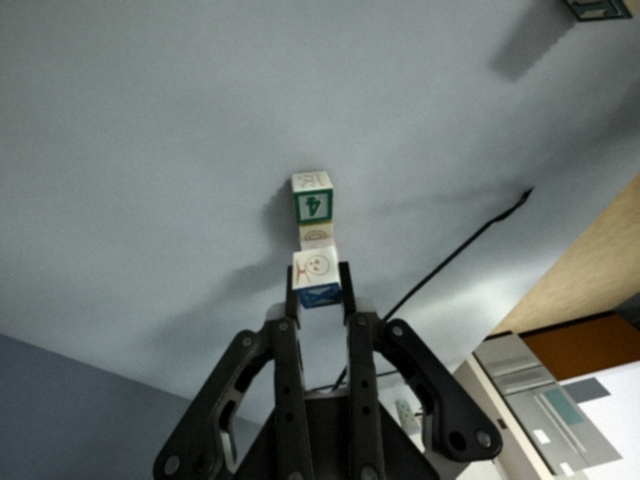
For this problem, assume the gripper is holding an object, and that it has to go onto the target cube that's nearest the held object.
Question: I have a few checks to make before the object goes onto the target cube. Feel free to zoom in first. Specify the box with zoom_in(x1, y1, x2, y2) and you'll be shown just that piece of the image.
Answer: zoom_in(230, 180, 370, 320)
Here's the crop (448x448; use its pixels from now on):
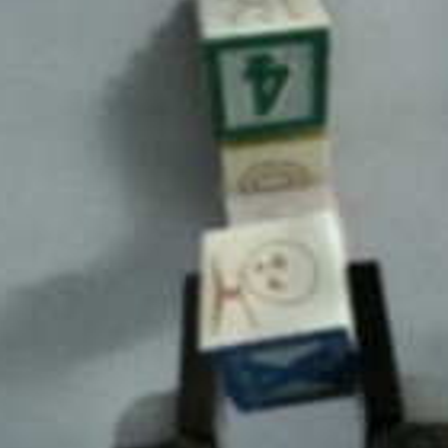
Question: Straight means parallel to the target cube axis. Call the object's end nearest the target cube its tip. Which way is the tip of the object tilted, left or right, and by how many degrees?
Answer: Right, 7 degrees
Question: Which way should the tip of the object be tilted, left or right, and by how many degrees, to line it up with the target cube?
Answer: Left, 7 degrees
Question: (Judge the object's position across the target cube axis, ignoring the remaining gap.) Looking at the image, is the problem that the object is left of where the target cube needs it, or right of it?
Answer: It's left of it.
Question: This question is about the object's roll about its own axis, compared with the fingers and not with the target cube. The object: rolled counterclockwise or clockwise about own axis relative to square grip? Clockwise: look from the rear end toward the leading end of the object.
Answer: Counterclockwise
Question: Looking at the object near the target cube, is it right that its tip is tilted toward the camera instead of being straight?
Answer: Yes
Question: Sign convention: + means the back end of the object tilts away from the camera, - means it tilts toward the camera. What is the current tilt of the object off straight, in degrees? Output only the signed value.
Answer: +4
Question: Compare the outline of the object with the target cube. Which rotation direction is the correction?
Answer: Clockwise
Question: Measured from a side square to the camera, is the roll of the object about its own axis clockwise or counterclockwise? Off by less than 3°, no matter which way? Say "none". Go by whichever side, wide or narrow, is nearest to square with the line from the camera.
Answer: Counterclockwise
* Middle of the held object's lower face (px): [280, 257]
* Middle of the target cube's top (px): [275, 166]
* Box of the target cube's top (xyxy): [217, 136, 329, 196]
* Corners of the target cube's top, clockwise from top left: [217, 151], [329, 136], [328, 181], [223, 196]
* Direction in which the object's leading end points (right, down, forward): [-0.06, -0.73, 0.68]
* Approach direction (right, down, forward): [-0.17, -0.66, 0.73]
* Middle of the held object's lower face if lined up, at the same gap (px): [297, 254]
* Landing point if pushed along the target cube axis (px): [260, 169]
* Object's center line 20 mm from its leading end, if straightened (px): [295, 326]
